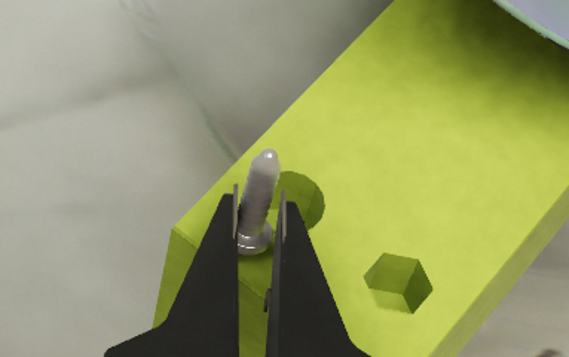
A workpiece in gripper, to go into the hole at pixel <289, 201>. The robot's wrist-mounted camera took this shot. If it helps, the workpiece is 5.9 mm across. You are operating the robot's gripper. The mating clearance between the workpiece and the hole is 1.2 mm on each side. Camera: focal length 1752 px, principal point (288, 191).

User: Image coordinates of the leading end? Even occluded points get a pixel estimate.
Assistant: (244, 240)
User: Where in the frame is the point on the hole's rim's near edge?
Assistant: (280, 232)
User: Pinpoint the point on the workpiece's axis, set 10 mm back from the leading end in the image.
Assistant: (261, 181)
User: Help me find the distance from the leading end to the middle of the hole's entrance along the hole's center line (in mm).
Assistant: 1.8
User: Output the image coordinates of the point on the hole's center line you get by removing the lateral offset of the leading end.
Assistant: (291, 194)
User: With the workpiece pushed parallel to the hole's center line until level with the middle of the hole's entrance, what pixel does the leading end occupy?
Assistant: (242, 248)
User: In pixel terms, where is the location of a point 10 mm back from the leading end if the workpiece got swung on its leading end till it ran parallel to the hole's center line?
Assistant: (256, 197)
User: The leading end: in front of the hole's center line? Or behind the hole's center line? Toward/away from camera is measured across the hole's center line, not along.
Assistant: in front
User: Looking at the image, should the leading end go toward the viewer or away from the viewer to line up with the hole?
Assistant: away
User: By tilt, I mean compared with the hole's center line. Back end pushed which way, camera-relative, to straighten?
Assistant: Toward the camera.
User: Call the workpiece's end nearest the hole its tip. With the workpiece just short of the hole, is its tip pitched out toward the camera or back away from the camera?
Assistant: Out toward the camera
